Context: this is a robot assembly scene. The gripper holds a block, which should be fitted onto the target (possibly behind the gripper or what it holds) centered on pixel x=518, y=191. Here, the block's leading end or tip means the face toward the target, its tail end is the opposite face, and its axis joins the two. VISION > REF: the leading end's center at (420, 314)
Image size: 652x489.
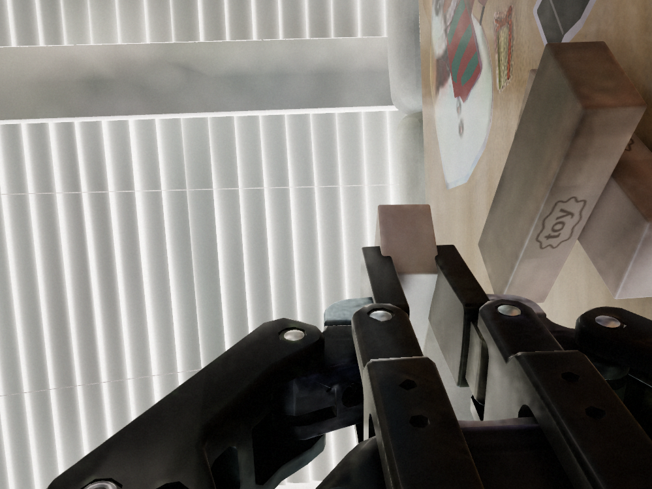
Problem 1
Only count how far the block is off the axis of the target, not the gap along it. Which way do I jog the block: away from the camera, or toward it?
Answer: toward
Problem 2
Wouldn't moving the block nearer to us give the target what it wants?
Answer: Yes
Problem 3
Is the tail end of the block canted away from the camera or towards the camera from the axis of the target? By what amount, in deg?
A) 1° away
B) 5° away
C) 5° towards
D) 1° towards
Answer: B
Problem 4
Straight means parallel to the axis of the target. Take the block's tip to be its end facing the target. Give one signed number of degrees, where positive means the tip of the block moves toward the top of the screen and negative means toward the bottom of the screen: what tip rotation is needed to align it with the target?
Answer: 3
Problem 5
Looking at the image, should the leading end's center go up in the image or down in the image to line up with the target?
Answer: Up
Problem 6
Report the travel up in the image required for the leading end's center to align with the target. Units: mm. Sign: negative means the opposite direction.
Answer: 33.7
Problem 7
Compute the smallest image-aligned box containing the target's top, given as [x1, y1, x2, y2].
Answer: [476, 39, 583, 308]
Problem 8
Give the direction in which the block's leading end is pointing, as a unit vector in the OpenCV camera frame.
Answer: [1.00, -0.01, 0.01]
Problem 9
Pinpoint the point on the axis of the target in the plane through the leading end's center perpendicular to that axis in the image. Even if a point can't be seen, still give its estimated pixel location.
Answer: (438, 195)
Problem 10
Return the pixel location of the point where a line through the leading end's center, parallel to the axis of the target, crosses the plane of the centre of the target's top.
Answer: (487, 310)
